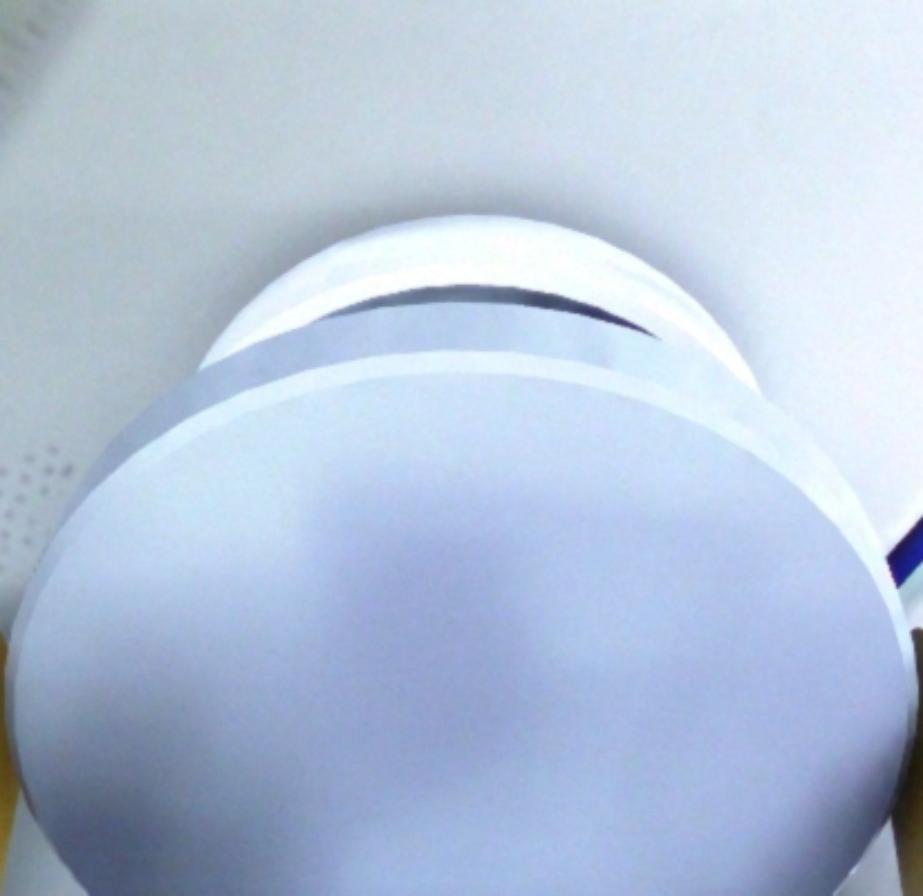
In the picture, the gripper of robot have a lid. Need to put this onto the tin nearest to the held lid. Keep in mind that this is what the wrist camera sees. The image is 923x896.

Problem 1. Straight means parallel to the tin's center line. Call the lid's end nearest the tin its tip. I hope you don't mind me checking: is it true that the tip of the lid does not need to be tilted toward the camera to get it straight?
Yes
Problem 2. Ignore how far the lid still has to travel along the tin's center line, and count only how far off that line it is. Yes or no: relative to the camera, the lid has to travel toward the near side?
No
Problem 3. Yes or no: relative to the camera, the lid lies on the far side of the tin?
No
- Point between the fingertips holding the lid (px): (469, 684)
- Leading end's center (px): (469, 688)
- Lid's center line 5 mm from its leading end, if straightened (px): (468, 721)
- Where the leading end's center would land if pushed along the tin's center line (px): (473, 571)
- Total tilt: 10 degrees
